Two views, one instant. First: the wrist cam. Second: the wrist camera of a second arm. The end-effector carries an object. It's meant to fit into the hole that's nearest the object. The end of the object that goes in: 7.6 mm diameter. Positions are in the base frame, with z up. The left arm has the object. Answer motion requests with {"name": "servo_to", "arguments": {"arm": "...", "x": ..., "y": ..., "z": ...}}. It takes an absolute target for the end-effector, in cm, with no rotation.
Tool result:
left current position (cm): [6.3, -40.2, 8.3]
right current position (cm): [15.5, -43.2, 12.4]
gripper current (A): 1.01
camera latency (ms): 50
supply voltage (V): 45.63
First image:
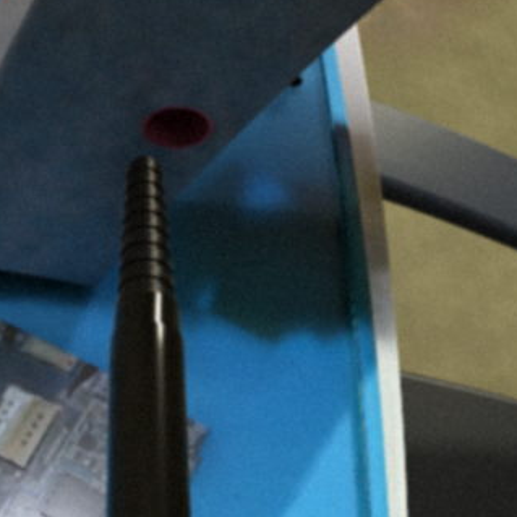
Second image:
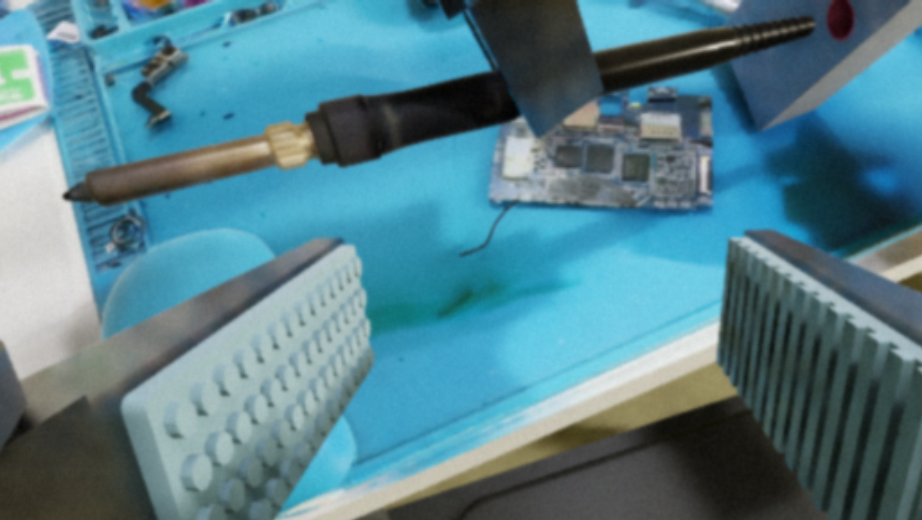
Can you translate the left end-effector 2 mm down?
{"name": "servo_to", "arguments": {"arm": "left", "x": 6.3, "y": -40.2, "z": 8.1}}
